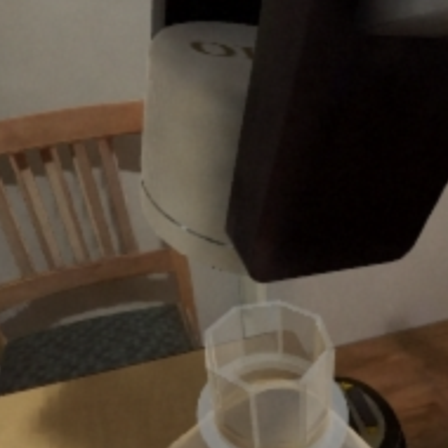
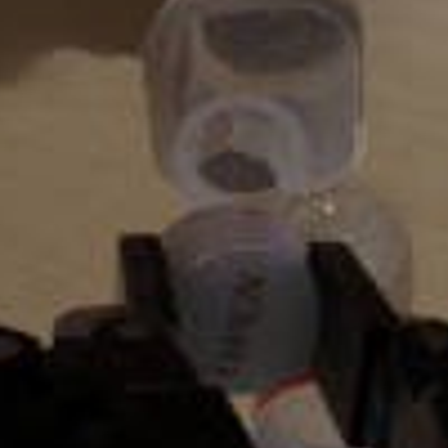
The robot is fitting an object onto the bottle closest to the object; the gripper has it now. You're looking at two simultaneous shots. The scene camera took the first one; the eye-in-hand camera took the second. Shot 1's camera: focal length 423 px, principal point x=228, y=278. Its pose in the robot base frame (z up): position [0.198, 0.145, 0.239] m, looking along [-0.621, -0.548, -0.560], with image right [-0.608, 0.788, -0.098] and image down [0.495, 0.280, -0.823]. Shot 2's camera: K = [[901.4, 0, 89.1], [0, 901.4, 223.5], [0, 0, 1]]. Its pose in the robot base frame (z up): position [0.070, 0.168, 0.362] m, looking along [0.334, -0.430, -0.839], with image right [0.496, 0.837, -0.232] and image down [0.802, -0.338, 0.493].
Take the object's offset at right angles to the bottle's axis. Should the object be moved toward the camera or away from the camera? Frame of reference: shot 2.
toward the camera

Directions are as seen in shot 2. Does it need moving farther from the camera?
No.

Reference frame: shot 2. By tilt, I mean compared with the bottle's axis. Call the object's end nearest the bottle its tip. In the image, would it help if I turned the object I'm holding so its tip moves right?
Yes

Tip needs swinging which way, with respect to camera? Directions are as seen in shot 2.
Toward the camera.

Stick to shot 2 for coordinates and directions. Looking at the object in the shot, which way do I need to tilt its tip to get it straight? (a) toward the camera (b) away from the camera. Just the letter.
a
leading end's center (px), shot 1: x=245, y=207
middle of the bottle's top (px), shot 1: x=266, y=340
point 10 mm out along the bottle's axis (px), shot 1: x=264, y=299
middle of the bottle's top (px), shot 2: x=232, y=195
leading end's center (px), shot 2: x=223, y=276
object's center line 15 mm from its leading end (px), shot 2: x=235, y=310
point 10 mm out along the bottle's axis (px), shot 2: x=227, y=216
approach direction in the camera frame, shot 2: [0.23, -0.49, 0.84]
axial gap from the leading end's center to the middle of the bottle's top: 29 mm
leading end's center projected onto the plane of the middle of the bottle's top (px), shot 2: x=237, y=206
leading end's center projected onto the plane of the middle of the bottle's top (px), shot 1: x=257, y=349

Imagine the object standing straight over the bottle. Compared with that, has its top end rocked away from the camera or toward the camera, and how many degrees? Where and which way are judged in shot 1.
Toward the camera, 9 degrees.

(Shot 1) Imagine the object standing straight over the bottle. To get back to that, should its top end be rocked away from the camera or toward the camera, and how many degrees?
Away from the camera, 9 degrees.

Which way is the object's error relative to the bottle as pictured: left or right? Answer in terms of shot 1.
Left

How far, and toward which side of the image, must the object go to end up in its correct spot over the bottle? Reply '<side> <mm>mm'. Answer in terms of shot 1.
right 2mm
